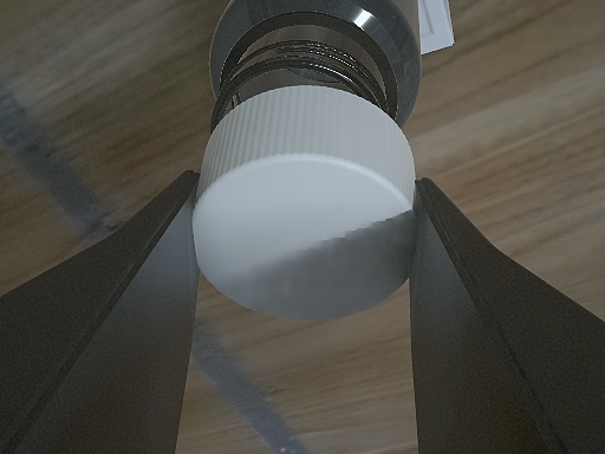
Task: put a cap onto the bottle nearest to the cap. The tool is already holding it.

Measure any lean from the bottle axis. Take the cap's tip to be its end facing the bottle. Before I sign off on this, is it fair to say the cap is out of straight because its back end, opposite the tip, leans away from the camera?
Yes
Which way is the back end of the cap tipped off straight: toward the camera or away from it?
The back end is tipped away from the camera.
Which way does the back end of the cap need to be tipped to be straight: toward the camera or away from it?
The back end needs to be tipped toward the camera.
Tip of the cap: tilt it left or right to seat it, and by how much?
Right by 5°
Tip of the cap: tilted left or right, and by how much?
Left by 5°
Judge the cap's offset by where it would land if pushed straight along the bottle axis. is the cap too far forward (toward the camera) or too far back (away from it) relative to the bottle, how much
too far back, 1.3 mm
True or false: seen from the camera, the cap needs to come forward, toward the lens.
True
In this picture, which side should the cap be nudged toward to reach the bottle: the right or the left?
It should be nudged toward the left.
